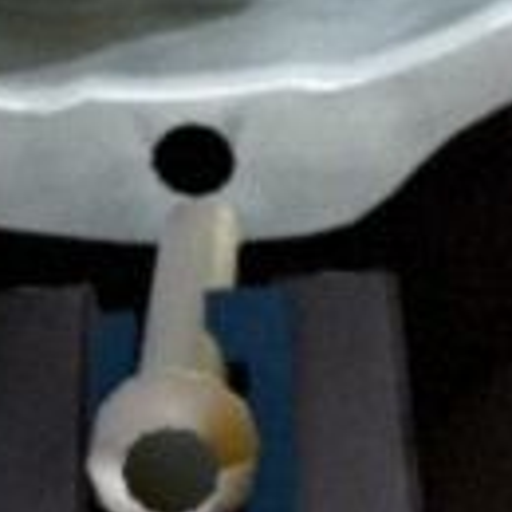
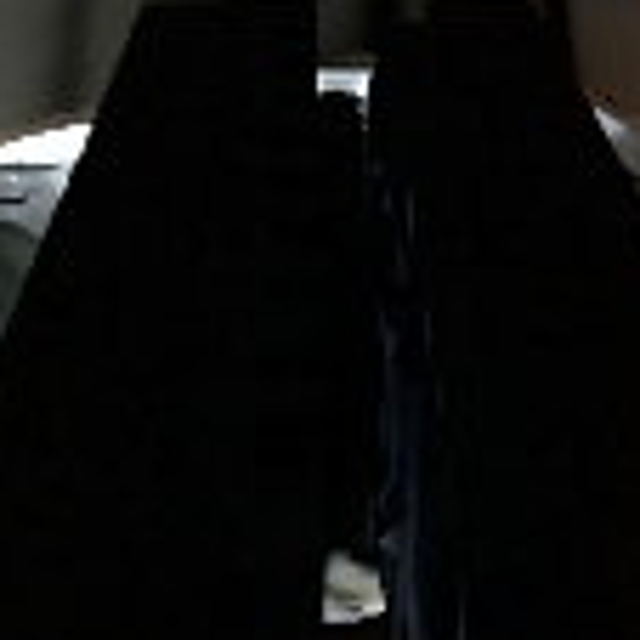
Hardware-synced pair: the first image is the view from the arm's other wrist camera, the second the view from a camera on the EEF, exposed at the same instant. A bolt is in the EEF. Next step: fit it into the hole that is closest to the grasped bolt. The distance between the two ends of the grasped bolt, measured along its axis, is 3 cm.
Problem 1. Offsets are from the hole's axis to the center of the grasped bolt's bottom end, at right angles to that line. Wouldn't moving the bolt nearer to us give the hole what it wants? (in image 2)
No

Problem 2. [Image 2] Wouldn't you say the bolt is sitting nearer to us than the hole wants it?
Yes

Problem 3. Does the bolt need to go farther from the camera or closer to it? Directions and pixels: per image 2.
Farther from the camera, by 3.1 mm.
